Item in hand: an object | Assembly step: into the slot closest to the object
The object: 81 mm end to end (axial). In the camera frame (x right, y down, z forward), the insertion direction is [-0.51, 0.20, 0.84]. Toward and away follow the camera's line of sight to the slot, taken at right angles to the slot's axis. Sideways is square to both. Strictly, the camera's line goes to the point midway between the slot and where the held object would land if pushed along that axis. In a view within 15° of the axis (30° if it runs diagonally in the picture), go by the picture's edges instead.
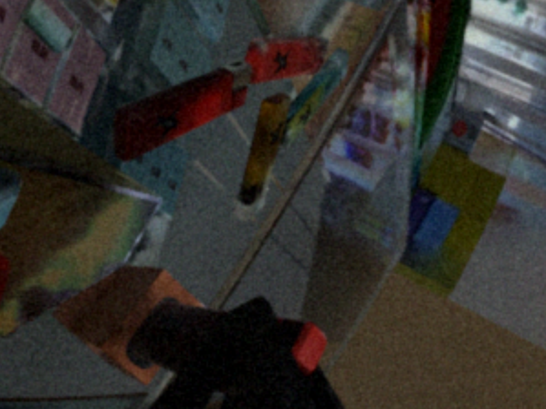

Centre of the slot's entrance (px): (157, 332)
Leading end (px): (153, 329)
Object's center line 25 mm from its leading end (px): (186, 339)
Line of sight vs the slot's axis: 27°
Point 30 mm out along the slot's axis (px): (196, 345)
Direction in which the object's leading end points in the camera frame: [-0.50, 0.21, 0.84]
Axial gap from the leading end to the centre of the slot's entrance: 10 mm
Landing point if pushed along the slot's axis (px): (141, 325)
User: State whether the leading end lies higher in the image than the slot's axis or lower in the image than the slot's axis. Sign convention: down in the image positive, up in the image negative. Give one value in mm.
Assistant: -1
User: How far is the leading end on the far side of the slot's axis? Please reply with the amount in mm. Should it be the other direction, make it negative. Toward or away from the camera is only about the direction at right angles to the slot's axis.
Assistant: -7
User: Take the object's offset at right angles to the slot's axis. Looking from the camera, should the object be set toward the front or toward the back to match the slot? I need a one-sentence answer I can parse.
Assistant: It should be set toward the back.
